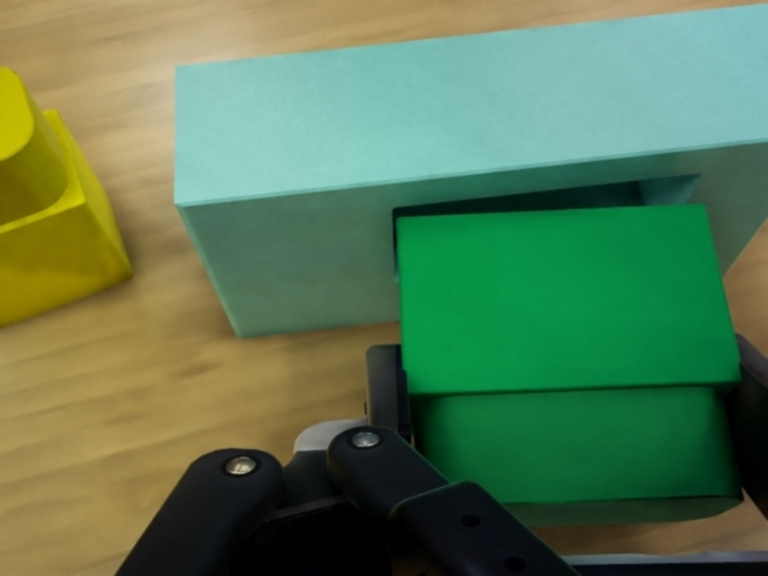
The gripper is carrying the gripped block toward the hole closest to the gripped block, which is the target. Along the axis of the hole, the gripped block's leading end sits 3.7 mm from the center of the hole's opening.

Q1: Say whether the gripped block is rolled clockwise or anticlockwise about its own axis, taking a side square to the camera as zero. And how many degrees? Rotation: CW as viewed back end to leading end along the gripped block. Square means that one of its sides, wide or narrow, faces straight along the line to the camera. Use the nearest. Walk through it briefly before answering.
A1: Across its leading end, its midline runs from (397, 252) to (683, 239)
Square to the camera, that would run from (400, 264) to (689, 226)
So it's rolled about 11° clockwise
So: Clockwise, 11 degrees
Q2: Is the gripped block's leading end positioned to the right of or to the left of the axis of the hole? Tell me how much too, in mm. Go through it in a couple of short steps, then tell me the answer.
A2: Leading end at (539, 245), hole at (537, 232)
Gap along the axis ≈ 3.7 mm
Pushed straight in, it lands at (536, 231)
Its miss has a component of 0.4 px to the left
Scale that way ≈ 4.54 px/mm
Offset = 0.4 / 4.54 = 0.1 mm
So: Left, 0.1 mm
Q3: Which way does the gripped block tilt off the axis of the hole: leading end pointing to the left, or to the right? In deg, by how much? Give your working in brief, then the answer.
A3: Leading end at (539, 245)
50 mm back along its center line: (568, 471)
If it were straight, that would be at (592, 467)
The difference has a component of 24.6 px to the left
At about 5.23 px/mm, that's 24.6 / 5.23 = 4.7 mm
Its back end leans asin(4.7 / 50) = 5° that way, so its leading end points to the right
So: Right, 5 degrees
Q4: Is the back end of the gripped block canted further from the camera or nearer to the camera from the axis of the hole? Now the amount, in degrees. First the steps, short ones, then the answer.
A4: Leading end at (539, 245)
50 mm back along its center line: (568, 471)
If it were straight, that would be at (592, 467)
The difference has a component of 1.0 px further from the camera
At about 1.17 px/mm, that's 1.0 / 1.17 = 0.9 mm
Its back end leans asin(0.9 / 50) = 1° that way, so its leading end points nearer to the camera
So: Further, 1 degree
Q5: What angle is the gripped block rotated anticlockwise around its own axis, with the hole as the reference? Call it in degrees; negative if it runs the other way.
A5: 1
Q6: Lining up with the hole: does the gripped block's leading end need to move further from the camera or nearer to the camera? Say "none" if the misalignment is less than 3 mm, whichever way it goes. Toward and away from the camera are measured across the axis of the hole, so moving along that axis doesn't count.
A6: none
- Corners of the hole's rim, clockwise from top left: (392, 207), (703, 172), (658, 252), (394, 282)
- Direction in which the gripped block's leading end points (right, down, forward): [-0.03, -0.91, 0.42]
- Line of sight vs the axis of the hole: 61 degrees
